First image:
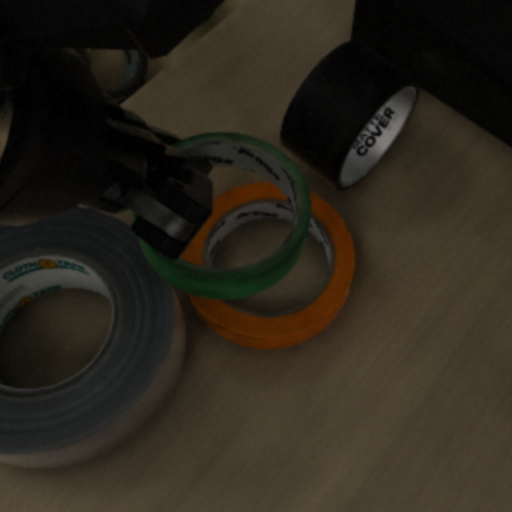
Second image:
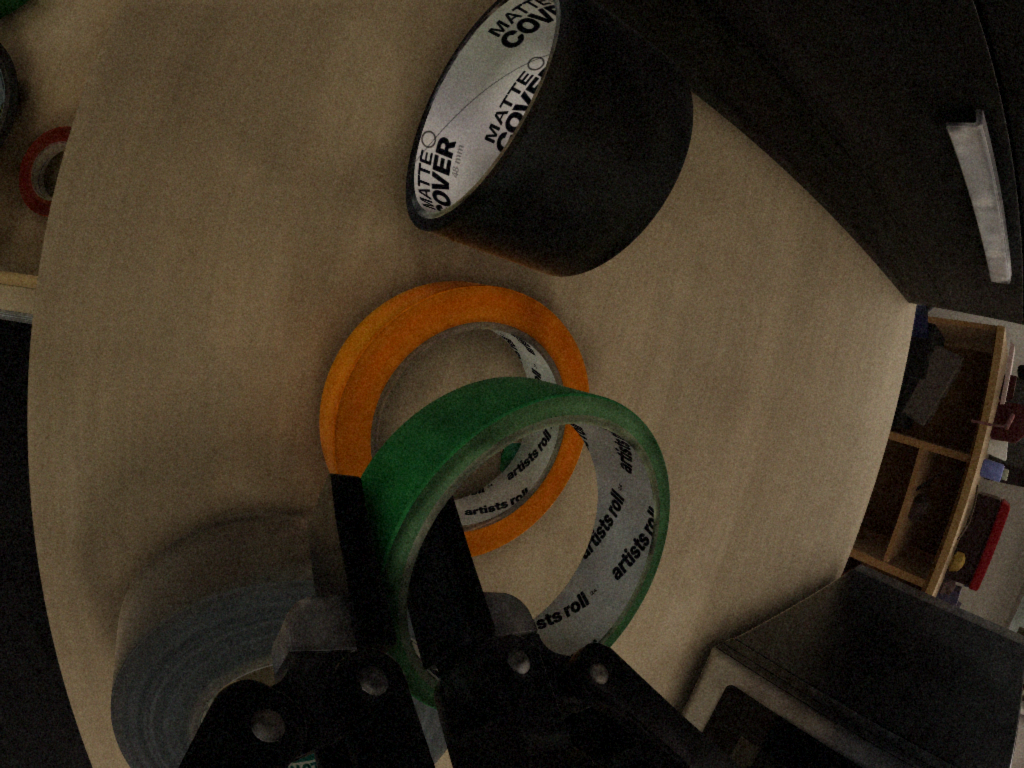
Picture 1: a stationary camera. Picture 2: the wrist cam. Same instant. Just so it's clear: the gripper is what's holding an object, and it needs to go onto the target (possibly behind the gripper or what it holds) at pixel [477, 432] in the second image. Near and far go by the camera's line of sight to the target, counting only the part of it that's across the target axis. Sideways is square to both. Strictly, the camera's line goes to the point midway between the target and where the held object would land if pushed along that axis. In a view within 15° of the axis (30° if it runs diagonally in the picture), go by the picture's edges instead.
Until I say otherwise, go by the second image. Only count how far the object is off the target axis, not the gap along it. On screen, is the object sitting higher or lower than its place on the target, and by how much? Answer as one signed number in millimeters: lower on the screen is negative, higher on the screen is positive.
-23 mm
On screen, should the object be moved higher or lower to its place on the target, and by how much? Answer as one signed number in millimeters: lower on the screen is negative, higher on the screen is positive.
+23 mm
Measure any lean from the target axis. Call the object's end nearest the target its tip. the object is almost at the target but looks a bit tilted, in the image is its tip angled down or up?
its tip is angled down.
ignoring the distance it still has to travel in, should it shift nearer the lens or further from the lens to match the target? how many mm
further from the lens, 6 mm
